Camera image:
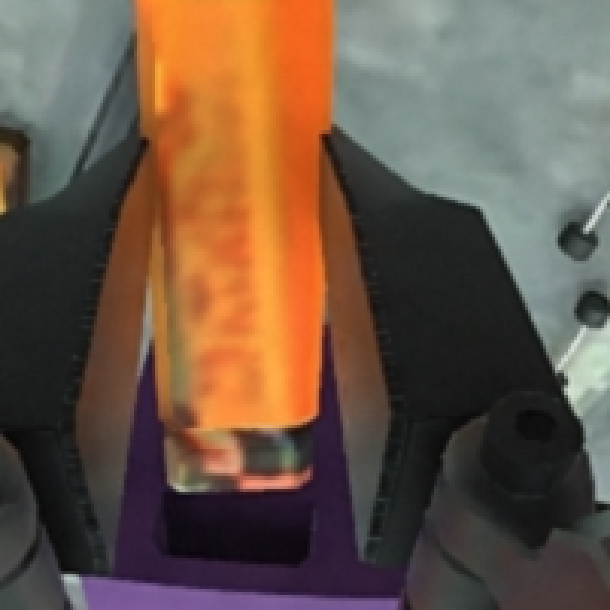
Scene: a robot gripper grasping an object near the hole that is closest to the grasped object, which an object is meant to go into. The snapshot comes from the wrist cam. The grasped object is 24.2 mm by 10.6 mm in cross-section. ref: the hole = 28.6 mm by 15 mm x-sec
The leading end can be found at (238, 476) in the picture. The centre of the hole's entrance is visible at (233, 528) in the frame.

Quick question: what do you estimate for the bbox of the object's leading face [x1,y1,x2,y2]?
[171, 455, 305, 497]
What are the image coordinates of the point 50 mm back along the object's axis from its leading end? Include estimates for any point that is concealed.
(236, 200)
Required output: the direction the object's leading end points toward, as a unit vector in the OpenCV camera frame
[0.01, 0.94, 0.35]
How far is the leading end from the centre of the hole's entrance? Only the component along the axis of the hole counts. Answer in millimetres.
14.3 mm
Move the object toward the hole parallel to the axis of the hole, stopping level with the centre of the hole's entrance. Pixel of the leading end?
(237, 526)
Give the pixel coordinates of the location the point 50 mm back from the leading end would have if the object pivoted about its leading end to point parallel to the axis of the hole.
(238, 216)
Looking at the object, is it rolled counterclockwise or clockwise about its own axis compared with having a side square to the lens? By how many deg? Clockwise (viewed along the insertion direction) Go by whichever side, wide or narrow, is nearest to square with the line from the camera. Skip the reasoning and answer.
counterclockwise, 2.1°
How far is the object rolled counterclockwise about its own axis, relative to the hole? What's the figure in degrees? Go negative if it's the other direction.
7.8
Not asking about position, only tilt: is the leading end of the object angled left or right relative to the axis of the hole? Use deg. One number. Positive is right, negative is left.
0.3
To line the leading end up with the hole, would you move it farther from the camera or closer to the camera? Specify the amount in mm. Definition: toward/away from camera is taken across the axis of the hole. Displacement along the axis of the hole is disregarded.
closer, 0.4 mm
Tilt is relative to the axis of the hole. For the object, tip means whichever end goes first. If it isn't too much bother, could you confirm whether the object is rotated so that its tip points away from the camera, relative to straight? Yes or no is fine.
No
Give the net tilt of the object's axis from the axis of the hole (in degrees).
5.8°
